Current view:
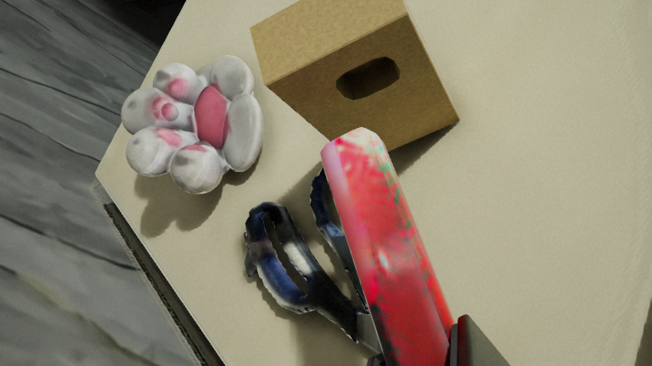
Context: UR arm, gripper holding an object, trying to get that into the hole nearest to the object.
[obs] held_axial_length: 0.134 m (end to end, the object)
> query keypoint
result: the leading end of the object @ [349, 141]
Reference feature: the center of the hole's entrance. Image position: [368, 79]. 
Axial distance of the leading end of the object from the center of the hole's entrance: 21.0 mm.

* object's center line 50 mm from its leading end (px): [395, 269]
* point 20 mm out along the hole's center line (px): [384, 125]
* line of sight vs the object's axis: 57°
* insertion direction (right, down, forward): [-0.25, -0.88, 0.39]
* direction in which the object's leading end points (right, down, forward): [-0.26, -0.83, 0.49]
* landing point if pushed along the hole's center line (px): [334, 93]
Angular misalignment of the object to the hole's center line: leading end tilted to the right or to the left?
left
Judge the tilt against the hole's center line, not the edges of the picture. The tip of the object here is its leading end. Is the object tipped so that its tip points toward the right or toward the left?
Its tip points toward the left.
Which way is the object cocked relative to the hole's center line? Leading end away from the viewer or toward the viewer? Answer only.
away
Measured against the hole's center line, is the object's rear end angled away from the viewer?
no
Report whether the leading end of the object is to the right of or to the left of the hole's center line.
left
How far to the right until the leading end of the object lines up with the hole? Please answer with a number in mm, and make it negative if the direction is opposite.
13.6
